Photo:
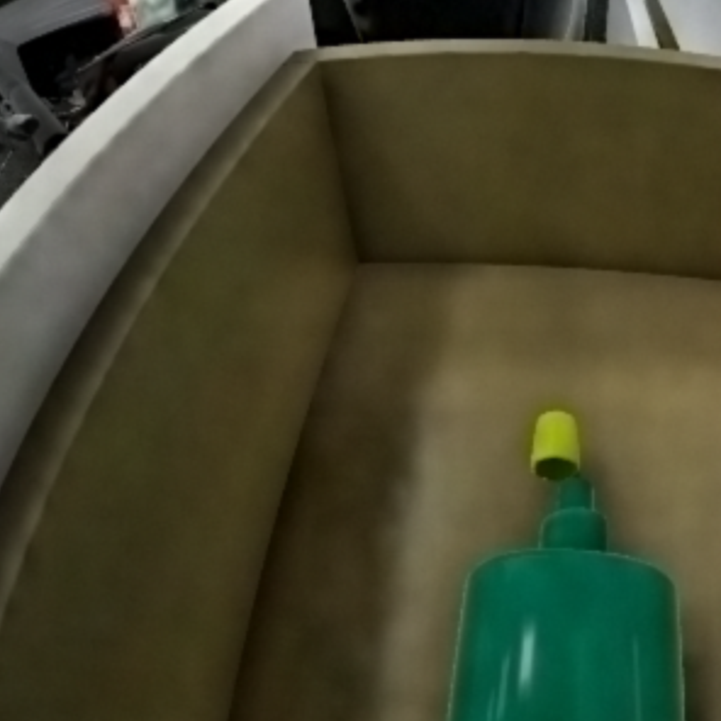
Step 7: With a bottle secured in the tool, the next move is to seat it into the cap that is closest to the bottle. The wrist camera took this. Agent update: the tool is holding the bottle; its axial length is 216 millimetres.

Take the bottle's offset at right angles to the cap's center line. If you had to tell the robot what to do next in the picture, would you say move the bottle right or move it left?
I'd say move it left.

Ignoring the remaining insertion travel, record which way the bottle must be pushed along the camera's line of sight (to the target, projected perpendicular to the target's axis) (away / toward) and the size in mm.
Toward, 3.6 mm

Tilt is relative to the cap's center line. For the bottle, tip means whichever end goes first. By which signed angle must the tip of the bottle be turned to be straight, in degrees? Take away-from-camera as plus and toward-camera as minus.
-7°
